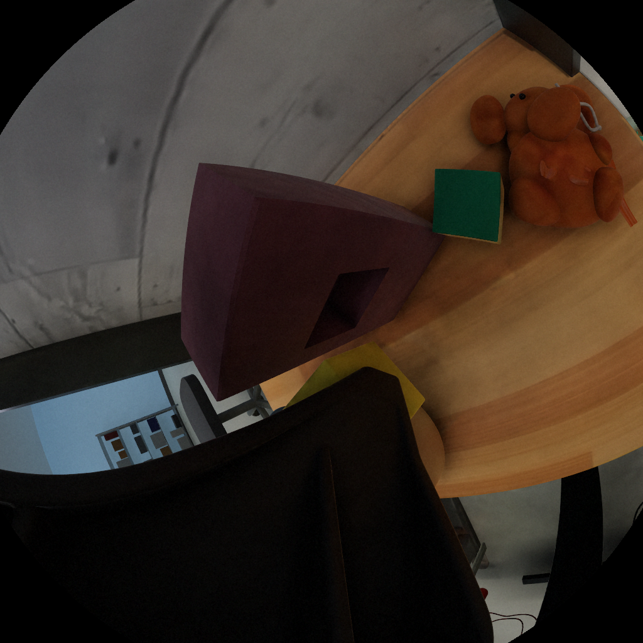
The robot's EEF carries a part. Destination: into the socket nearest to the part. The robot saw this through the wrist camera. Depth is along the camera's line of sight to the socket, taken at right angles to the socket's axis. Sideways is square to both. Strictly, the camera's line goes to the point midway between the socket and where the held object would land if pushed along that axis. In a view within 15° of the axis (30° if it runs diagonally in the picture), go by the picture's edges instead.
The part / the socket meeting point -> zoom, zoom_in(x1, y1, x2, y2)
zoom_in(140, 170, 430, 460)
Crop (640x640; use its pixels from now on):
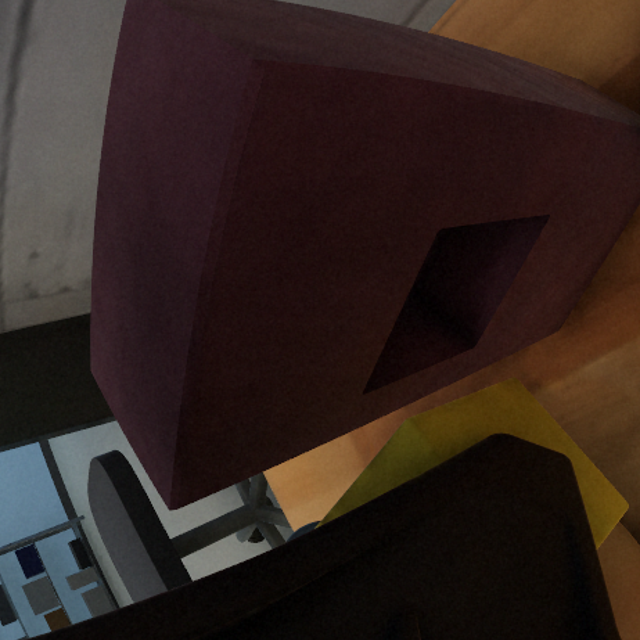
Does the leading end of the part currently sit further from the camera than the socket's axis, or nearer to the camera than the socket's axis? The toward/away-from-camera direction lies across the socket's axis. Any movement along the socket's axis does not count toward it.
Nearer
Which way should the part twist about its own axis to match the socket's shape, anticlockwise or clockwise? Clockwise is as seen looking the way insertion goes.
Anticlockwise
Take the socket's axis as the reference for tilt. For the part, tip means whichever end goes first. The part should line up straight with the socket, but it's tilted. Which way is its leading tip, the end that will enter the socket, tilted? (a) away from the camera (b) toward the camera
b
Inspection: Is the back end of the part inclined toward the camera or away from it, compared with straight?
The back end is inclined 2° away from the camera.
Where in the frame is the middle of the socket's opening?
(460, 301)
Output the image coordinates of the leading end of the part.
(415, 453)
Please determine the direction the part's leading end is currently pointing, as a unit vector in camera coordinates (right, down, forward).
[-0.60, -0.70, 0.38]
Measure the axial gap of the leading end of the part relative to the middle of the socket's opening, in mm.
13.4 mm
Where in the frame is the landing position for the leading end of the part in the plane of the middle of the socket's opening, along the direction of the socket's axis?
(361, 395)
